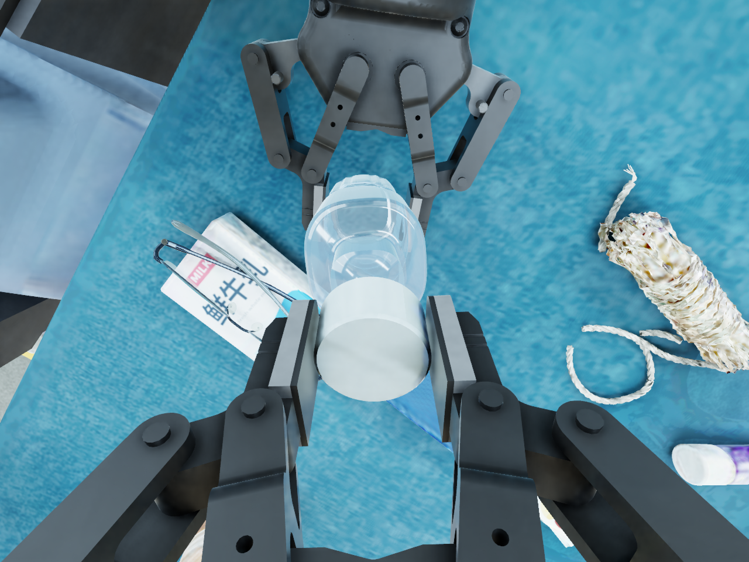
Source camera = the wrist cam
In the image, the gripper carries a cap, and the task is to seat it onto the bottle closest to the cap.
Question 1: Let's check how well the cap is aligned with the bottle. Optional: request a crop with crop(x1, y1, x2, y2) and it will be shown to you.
crop(280, 170, 510, 400)
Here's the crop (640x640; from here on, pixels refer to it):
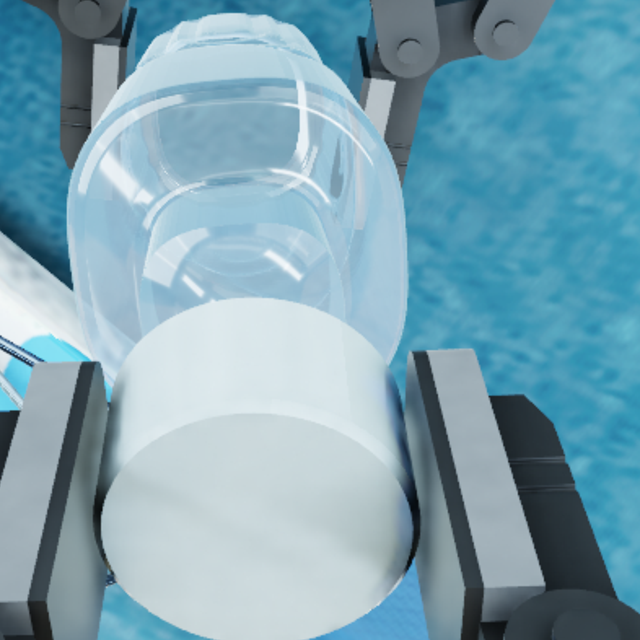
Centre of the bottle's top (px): [243, 327]
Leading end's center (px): [256, 422]
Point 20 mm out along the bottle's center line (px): [247, 385]
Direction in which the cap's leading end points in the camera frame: [0.00, -0.56, 0.83]
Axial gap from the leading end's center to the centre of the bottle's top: 13 mm
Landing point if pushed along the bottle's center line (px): [253, 383]
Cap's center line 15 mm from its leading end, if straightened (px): [260, 479]
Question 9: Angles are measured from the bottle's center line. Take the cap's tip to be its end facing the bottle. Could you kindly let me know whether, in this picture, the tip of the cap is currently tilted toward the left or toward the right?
The tip is tilted toward the right.
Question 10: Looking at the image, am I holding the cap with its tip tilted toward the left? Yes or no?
No
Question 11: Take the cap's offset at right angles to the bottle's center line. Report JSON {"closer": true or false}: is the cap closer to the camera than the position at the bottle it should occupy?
{"closer": false}
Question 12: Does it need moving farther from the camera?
No.
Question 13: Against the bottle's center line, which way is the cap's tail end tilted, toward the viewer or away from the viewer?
Away
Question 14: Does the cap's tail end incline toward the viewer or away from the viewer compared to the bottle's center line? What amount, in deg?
Away, 17°
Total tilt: 17°
